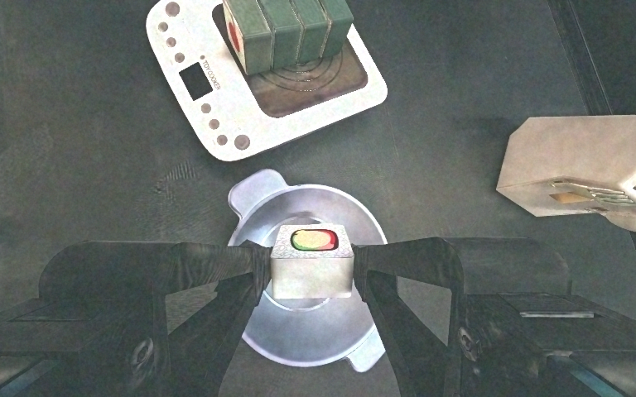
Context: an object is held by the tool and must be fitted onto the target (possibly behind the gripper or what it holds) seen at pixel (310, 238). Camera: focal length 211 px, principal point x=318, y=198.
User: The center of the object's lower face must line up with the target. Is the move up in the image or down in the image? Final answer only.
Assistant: up
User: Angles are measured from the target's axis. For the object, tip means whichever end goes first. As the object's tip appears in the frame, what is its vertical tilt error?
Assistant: Tip tilted up
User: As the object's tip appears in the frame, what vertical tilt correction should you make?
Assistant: Tip tilted down
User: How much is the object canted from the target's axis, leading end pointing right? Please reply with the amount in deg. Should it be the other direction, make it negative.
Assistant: +11
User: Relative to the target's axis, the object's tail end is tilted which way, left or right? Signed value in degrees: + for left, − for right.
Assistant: +11
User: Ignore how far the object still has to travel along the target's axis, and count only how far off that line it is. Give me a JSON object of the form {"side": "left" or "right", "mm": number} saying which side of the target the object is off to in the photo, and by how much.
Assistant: {"side": "left", "mm": 1}
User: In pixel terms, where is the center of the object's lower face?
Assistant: x=312, y=242
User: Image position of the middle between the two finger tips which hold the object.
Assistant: x=312, y=256
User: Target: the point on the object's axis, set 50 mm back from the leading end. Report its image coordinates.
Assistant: x=313, y=292
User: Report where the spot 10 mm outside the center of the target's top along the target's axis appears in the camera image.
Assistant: x=313, y=239
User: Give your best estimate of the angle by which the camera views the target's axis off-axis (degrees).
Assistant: 12 degrees
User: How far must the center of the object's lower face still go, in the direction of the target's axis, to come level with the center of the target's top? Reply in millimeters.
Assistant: Unclear when looking along the axis: probably 5 to 23 mm. A side view would help.
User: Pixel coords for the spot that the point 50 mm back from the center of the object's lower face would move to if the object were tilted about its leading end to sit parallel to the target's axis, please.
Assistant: x=335, y=246
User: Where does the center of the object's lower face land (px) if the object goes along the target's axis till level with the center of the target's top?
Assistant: x=309, y=241
